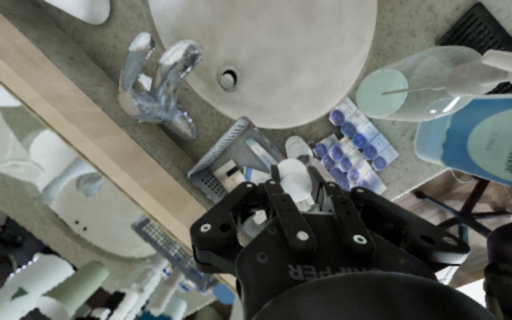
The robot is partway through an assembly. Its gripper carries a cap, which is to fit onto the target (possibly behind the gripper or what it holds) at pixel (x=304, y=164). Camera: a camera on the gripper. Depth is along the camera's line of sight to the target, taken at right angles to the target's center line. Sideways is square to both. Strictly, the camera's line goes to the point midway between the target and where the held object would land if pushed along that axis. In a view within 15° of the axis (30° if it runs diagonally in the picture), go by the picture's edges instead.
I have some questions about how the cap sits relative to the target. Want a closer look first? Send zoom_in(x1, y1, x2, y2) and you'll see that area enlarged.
zoom_in(240, 120, 340, 220)
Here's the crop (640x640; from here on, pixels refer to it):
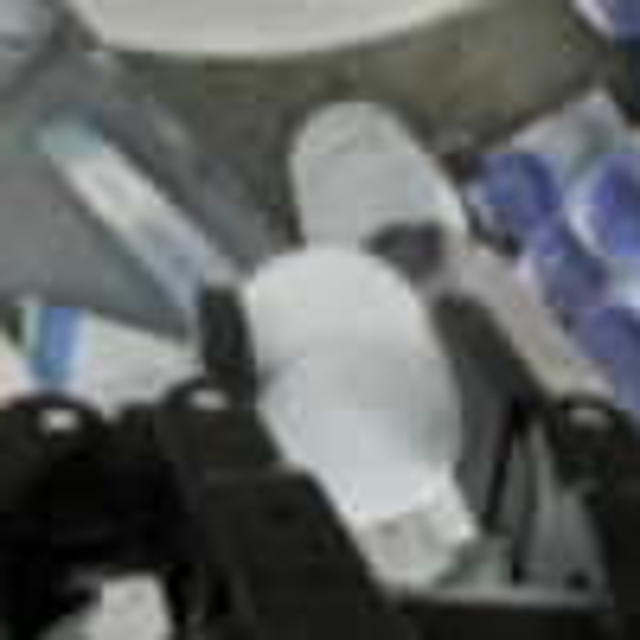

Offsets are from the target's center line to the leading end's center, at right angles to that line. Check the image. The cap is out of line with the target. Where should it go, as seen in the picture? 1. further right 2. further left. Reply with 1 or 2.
1

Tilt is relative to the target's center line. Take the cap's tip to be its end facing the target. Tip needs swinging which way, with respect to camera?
Away from the camera.

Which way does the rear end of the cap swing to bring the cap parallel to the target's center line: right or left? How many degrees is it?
1° left

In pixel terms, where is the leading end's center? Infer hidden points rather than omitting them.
(321, 333)

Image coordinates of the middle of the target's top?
(411, 285)

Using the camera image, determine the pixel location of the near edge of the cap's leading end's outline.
(289, 250)

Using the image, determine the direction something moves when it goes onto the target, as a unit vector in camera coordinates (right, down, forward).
[0.12, -0.29, 0.95]

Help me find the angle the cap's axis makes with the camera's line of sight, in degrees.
26

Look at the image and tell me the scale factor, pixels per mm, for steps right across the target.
5.4

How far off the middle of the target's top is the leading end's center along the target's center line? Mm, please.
Can't tell exactly at this size: about 14 to 36 mm. A closer look would settle it.

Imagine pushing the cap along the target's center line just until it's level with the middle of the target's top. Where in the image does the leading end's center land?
(313, 296)
